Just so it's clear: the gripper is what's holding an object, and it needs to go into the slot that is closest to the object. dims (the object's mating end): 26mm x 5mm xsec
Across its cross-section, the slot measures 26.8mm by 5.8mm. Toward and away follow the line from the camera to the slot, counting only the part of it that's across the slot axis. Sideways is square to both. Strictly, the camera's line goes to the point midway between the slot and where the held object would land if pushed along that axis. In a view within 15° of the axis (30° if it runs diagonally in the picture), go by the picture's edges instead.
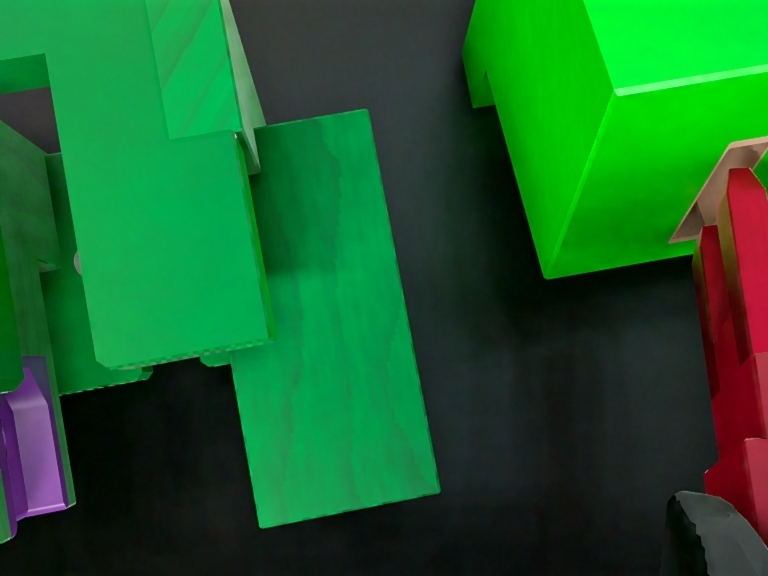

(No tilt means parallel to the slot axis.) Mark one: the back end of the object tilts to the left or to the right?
left
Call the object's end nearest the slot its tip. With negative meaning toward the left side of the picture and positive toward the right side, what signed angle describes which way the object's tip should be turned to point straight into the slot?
-9.9°
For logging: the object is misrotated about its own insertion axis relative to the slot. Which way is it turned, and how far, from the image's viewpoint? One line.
counterclockwise 7.6 degrees
